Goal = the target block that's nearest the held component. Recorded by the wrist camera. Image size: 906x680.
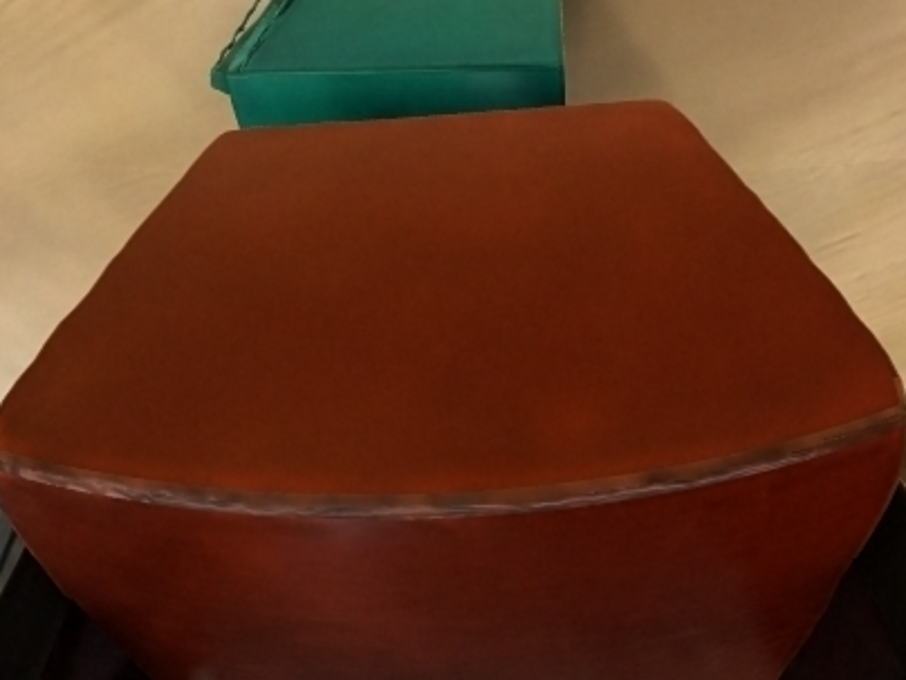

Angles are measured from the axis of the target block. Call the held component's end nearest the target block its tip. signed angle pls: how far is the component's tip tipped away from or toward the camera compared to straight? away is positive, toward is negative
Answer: +15.6°
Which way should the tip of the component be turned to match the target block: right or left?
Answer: Right
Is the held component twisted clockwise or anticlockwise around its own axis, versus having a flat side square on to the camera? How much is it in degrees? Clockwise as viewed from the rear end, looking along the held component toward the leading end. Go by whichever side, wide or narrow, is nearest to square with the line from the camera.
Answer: 3.3° anticlockwise
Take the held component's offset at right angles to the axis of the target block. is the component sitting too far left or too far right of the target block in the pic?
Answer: too far right
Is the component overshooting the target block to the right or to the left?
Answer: right
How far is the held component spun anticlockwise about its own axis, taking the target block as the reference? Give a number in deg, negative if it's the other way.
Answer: -0.5
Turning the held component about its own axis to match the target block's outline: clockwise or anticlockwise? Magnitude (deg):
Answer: 0.5° anticlockwise
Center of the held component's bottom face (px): [458, 300]
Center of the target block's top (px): [401, 204]
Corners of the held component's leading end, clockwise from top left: [218, 125], [668, 92], [646, 414], [298, 437]
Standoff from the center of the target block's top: 14.8 mm
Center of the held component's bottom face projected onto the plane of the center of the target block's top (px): [469, 218]
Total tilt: 16.2°
